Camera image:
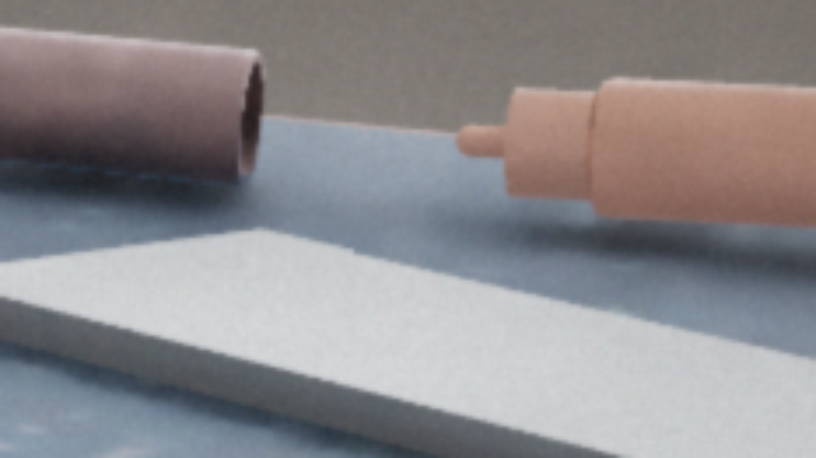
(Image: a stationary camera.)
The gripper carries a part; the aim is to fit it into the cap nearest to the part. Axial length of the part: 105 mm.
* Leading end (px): [455, 140]
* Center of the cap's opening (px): [251, 118]
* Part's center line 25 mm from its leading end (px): [759, 155]
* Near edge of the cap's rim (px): [242, 117]
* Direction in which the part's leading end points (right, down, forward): [-0.97, -0.07, 0.25]
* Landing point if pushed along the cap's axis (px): [251, 120]
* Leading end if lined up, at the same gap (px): [455, 138]

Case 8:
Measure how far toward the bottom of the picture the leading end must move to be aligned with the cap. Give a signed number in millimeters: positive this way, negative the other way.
-0.1

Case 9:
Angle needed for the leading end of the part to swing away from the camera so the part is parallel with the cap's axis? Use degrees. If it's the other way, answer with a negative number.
-4

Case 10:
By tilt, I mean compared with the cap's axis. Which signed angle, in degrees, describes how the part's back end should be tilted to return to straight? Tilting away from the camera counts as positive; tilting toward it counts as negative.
+4°
